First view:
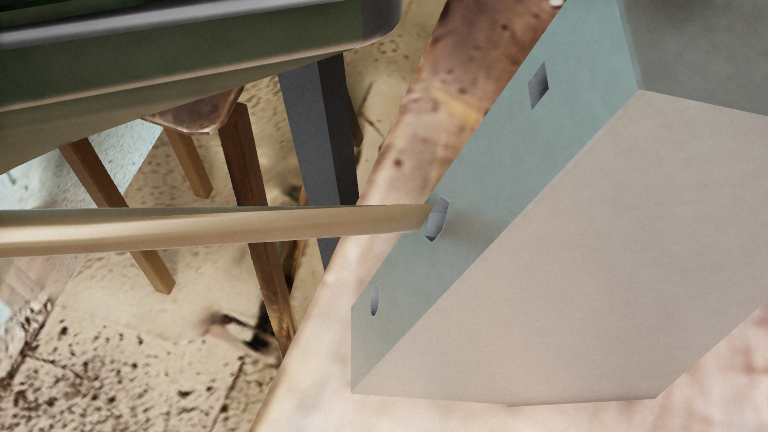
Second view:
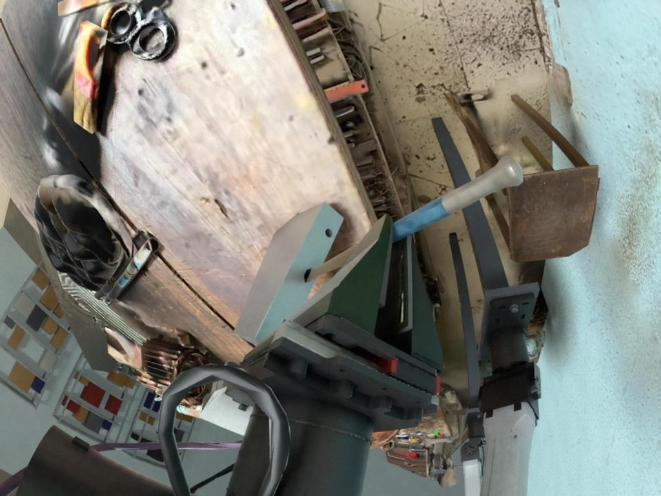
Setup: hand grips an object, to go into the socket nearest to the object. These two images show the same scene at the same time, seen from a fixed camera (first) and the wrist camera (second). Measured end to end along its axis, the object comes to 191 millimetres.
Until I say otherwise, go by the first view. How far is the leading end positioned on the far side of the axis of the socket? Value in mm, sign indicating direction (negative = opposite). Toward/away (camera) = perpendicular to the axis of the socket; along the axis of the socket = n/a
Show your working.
The first view: leading end at [425, 218], socket at [436, 219]
The second view: leading end at [309, 276], socket at [308, 275]
Let g be the gap along the axis, d the offset away from the first view's camera, and s the offset downward in the first view
s ≈ 0.0 mm
In the first view it looks 2.4 mm out along the axis: 0.94 g + 0.34 d = 2.4
In the second view it looks 0.3 mm out along the axis: 0.56 g + 0.79 d - 0.25 s = 0.3
Solving: g = 3.2 mm, d = -1.9 mm
=> -1.9

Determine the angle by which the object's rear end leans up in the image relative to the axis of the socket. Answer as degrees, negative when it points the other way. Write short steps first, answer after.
Leading end at [425, 218]
50 mm back along its center line: [192, 227]
If it were straight, that would be at [194, 185]
The difference has a component of 41.1 px down in the image
At about 4.98 px/mm, that's 41.1 / 4.98 = 8.3 mm
Its rear end leans asin(8.3 / 50) = 10° that way, so its leading end points up in the image
=> -10

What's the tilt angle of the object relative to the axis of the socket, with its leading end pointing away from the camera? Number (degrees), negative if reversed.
3
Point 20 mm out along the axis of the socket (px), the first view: [350, 207]
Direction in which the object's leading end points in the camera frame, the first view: [0.95, -0.03, 0.31]
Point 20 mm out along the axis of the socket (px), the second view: [322, 273]
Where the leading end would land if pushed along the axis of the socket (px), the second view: [307, 276]
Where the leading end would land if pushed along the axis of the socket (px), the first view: [439, 220]

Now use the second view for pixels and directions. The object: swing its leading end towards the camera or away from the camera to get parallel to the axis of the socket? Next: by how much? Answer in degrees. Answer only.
Towards, 6°

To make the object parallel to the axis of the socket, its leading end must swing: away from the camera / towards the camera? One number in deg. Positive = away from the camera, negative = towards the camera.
-6
